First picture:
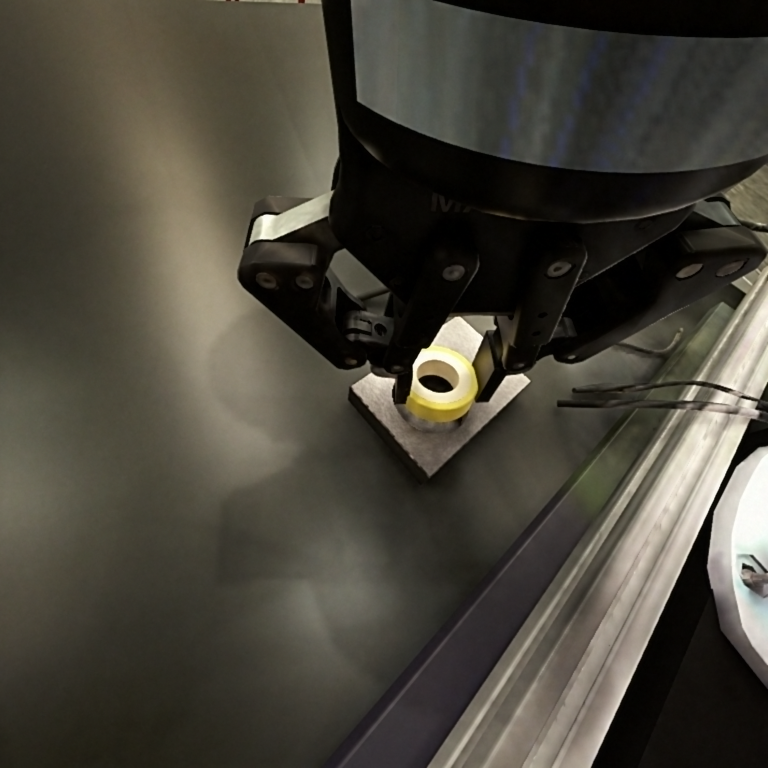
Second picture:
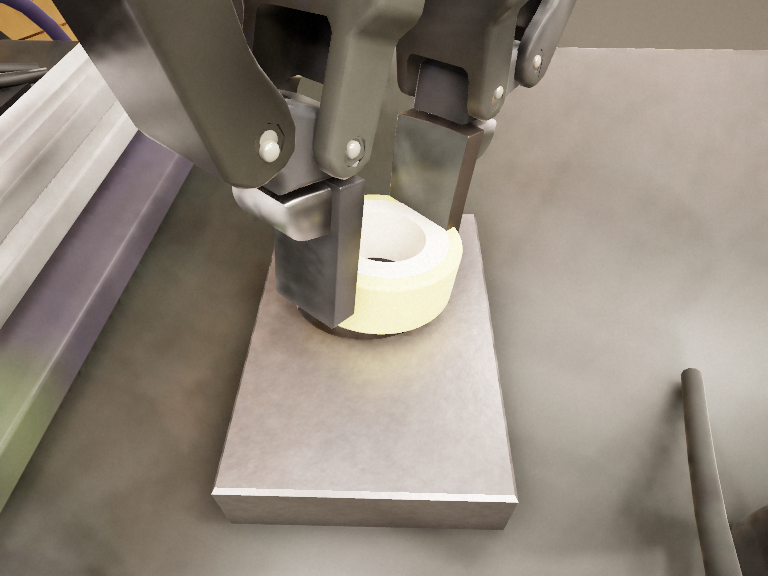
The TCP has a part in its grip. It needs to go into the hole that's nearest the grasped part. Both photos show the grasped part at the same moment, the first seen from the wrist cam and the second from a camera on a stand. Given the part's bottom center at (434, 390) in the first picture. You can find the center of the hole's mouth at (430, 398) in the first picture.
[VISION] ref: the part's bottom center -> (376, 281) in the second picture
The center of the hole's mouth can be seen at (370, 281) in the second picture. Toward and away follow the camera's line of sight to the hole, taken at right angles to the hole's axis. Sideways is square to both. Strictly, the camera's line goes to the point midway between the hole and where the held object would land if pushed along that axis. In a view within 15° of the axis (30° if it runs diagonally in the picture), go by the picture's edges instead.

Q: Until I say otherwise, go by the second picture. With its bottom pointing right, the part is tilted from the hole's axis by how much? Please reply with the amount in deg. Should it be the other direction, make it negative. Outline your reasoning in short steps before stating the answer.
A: Bottom at (376, 281)
10 mm back along its center line: (381, 255)
If it were straight, that would be at (376, 256)
The difference has a component of 5.1 px right
At about 3.71 px/mm, that's 5.1 / 3.71 = 1.4 mm
Its upper end leans asin(1.4 / 10) = 8° that way, so its bottom points left
Final answer: -8

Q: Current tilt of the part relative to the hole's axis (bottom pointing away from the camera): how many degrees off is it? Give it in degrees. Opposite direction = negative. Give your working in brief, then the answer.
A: If it were straight, the part would be seen about 43° from end-on
It's seen about 47° from end-on
Its upper end leans 47 - 43 = 4° farther from the camera, so its bottom points closer to the camera
Final answer: -4

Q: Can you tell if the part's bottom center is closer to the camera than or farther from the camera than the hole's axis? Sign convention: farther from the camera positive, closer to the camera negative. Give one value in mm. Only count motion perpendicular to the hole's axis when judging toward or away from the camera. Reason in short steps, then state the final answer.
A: The second picture: bottom at (376, 281), hole at (370, 281)
The first picture: bottom at (434, 390), hole at (430, 398)
Let g be the gap along the axis, d the offset away from the second picture's camera, and s the offset to the right in the second picture
s ≈ 1.7 mm
In the second picture it looks -0.2 mm out along the axis: 0.69 g + 0.73 d - 0.01 s = -0.2
In the first picture it looks 4.8 mm out along the axis: 0.52 g - 0.84 d + 0.18 s = 4.8
Solving: g = 3.3 mm, d = -3.3 mm
Final answer: -3.3

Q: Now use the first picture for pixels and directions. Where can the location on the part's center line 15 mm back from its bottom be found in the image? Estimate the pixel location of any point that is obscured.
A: (438, 375)

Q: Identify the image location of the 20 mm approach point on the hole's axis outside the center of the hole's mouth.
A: (442, 381)

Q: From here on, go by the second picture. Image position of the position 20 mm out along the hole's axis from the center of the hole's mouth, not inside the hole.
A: (368, 229)

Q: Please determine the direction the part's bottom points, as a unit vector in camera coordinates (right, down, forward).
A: [-0.13, 0.71, 0.69]

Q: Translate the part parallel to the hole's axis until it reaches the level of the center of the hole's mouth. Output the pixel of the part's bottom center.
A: (376, 289)

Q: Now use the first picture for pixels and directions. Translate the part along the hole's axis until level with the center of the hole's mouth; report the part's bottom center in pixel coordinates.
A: (432, 393)
